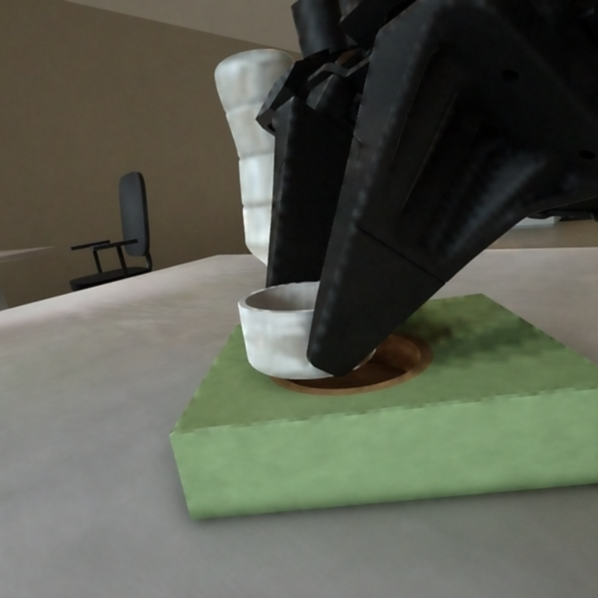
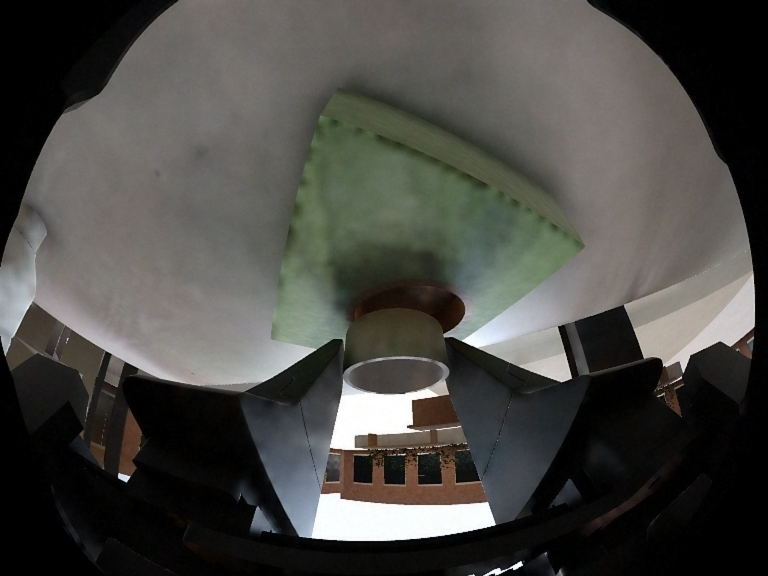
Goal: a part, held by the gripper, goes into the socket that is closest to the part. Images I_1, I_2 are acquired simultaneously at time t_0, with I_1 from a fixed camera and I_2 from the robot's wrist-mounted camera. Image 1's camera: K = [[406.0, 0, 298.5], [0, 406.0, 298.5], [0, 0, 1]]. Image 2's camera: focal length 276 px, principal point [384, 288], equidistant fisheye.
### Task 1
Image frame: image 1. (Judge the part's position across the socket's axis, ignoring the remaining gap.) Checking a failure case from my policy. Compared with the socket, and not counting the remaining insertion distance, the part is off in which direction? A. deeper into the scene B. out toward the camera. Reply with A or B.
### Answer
A
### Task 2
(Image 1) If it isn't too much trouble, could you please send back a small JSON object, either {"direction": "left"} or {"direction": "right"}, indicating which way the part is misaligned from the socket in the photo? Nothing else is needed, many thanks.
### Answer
{"direction": "left"}
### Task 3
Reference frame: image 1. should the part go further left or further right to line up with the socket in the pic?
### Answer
further right
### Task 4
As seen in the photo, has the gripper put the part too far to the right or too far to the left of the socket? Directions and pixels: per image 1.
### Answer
It has put it too far to the left.
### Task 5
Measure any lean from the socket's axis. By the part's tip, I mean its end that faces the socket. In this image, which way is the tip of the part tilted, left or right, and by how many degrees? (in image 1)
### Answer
Left, 3 degrees
